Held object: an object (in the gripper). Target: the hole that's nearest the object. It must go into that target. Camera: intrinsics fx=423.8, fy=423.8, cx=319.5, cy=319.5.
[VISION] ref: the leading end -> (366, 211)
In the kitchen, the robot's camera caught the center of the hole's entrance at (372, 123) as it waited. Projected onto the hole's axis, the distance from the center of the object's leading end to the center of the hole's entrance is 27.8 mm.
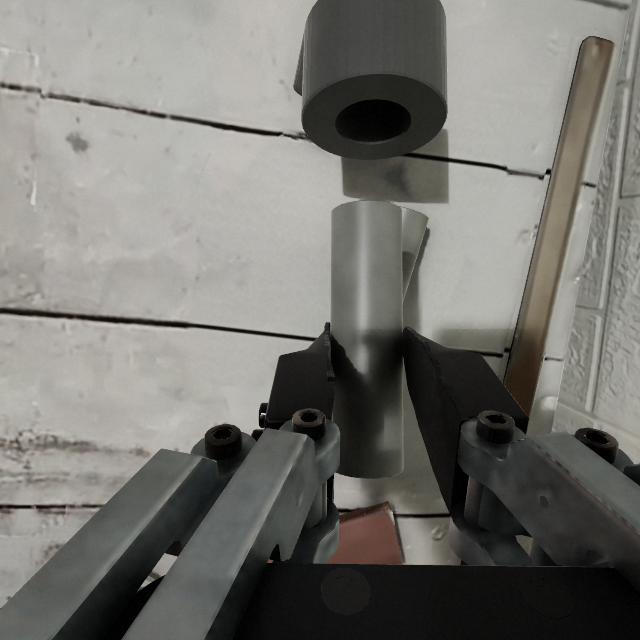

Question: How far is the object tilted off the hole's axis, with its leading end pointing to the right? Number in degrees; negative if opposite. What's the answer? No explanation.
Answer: -1
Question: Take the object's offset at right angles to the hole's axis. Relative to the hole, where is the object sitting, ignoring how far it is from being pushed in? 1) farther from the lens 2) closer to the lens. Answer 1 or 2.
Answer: 1
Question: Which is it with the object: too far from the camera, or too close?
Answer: Too far from the camera, 2 mm.
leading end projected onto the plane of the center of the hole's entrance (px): (367, 127)
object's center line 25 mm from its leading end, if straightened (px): (365, 291)
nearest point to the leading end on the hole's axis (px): (371, 209)
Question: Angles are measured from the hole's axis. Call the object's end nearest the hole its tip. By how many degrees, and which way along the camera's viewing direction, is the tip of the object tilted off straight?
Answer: 4° toward the camera
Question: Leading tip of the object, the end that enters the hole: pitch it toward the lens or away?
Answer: Away
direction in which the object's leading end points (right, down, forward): [0.01, -1.00, 0.07]
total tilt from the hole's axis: 4°
